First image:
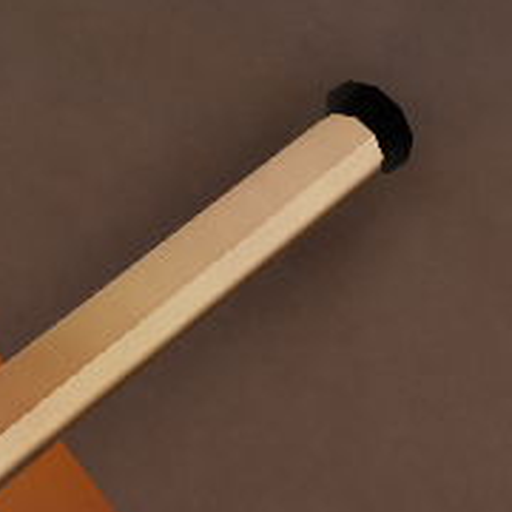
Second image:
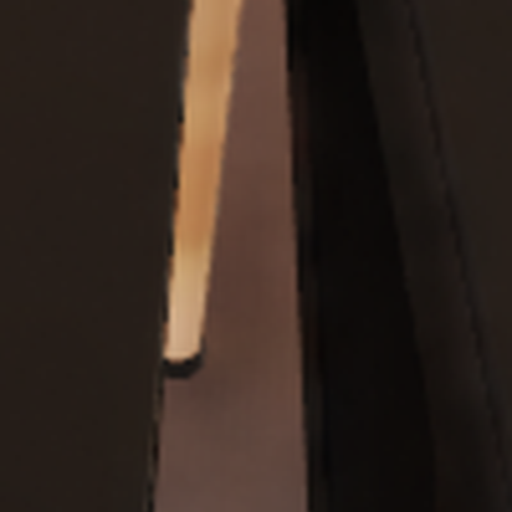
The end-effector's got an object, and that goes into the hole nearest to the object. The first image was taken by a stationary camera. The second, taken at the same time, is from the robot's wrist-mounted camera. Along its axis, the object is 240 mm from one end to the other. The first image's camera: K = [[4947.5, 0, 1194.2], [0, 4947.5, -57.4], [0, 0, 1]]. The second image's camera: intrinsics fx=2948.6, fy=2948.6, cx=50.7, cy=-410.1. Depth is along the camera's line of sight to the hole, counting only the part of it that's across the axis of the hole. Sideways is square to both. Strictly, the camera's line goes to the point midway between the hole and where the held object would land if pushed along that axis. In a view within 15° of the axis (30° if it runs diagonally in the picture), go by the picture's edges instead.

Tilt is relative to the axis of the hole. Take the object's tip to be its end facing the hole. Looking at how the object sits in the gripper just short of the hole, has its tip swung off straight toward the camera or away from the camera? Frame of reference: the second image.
Its tip has swung 3° away from the camera.
